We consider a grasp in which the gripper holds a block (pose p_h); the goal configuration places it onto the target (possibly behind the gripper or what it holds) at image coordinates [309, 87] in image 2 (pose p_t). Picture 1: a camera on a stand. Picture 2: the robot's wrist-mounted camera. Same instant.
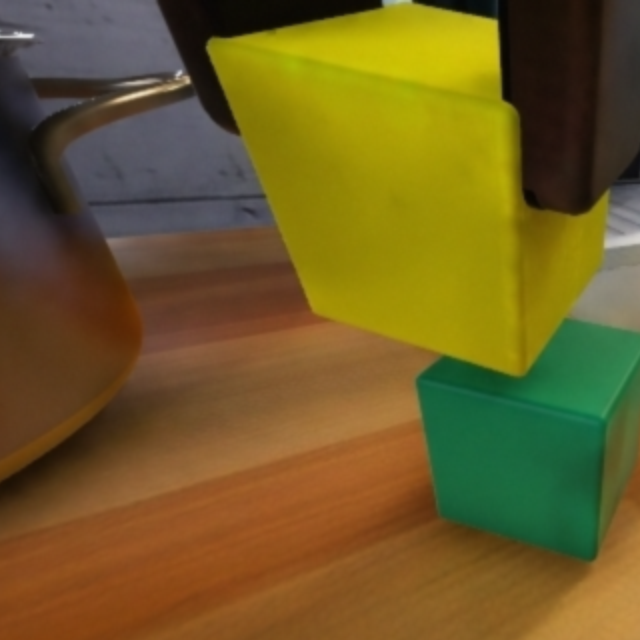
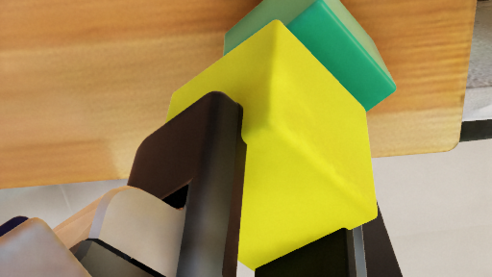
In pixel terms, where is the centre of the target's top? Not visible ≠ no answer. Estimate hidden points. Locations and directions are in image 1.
(546, 352)
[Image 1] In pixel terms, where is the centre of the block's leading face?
(473, 288)
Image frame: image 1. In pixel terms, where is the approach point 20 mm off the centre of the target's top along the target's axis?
(545, 224)
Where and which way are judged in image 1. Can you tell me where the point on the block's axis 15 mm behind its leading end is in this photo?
(461, 182)
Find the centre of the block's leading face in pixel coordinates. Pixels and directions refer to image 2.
(268, 100)
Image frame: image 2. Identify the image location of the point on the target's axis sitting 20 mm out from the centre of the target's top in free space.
(320, 132)
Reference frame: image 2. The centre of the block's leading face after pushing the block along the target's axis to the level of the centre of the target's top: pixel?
(266, 77)
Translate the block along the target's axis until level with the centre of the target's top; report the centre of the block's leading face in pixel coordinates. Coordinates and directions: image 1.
(479, 357)
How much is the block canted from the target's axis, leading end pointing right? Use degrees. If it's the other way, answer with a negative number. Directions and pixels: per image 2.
7
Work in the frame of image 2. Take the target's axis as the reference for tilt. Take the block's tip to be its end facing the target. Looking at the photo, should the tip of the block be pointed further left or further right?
It should be pointed further left.
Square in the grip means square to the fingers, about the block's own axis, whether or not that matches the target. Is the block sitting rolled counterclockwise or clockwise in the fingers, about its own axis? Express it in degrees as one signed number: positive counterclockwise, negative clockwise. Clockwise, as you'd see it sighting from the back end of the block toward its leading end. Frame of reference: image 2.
-1
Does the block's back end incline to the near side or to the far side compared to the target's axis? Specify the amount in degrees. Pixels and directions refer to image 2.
11° to the far side
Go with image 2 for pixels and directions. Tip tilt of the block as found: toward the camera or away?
As found, the tip is tilted 11° toward the camera.
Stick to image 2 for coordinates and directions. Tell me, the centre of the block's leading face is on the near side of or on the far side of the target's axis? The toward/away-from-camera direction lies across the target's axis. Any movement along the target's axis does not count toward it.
Near side
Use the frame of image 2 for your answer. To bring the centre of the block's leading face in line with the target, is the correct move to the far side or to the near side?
Far side
